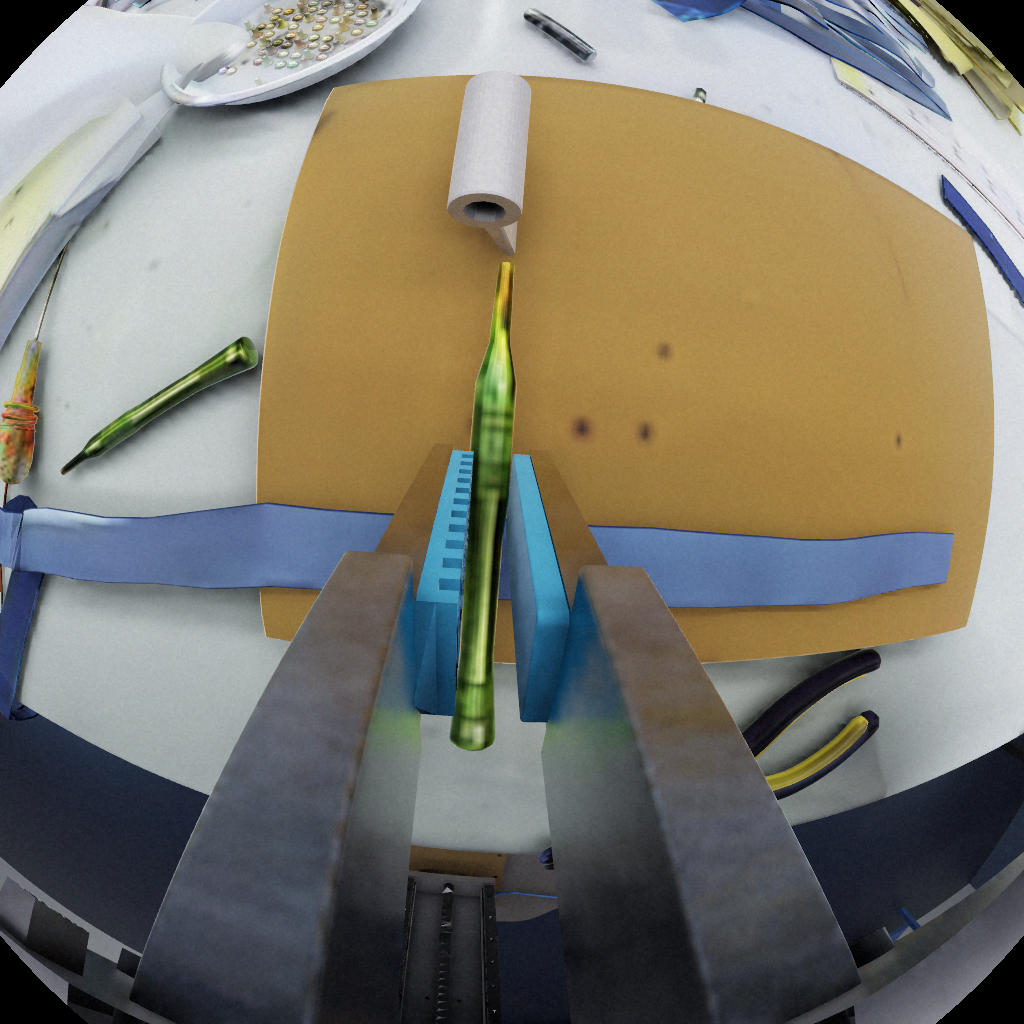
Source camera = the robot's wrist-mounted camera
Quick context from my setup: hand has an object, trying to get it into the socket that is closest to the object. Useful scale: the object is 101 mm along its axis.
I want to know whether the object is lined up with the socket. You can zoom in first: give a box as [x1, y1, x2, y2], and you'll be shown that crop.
[360, 180, 640, 460]
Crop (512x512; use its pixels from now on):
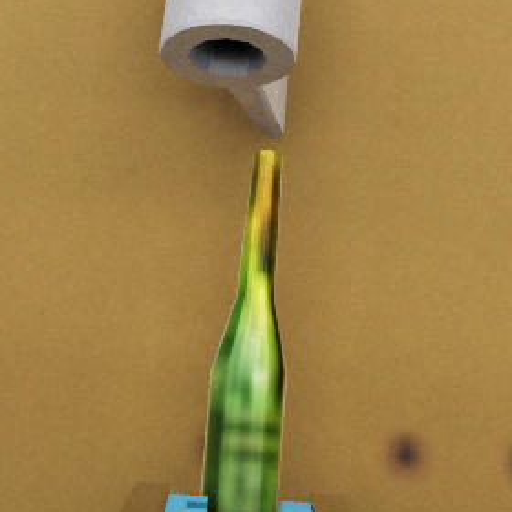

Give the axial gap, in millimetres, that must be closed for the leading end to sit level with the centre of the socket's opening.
13 mm

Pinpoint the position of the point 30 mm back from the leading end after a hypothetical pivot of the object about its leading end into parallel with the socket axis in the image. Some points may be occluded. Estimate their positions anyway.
(249, 419)

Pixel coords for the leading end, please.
(268, 156)

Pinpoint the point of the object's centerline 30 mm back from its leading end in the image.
(245, 418)

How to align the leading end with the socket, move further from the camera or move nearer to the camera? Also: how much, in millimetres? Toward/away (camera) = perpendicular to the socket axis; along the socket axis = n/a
0 mm

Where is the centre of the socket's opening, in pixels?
(227, 58)

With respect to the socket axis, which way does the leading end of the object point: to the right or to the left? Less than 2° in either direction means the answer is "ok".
ok

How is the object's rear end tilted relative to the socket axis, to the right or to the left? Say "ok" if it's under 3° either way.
ok

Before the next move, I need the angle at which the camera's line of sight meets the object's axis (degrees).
65°

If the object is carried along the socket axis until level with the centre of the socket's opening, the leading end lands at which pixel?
(276, 59)
